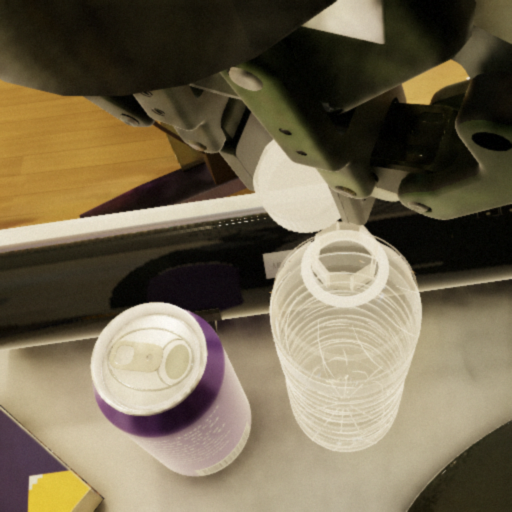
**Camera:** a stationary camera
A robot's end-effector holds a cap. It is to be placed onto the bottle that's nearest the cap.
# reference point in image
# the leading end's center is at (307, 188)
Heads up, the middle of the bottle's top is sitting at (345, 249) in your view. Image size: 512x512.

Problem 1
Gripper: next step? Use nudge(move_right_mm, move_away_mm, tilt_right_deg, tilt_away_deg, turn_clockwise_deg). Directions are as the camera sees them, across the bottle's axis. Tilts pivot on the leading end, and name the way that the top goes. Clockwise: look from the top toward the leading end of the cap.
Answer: nudge(11.5, -5.0, 8, 18, 0)
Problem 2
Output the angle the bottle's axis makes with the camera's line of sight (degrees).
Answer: 31
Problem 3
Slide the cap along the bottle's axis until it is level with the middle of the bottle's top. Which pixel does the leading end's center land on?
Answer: (311, 238)
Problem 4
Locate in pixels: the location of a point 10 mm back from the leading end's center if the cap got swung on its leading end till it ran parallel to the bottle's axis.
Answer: (305, 168)
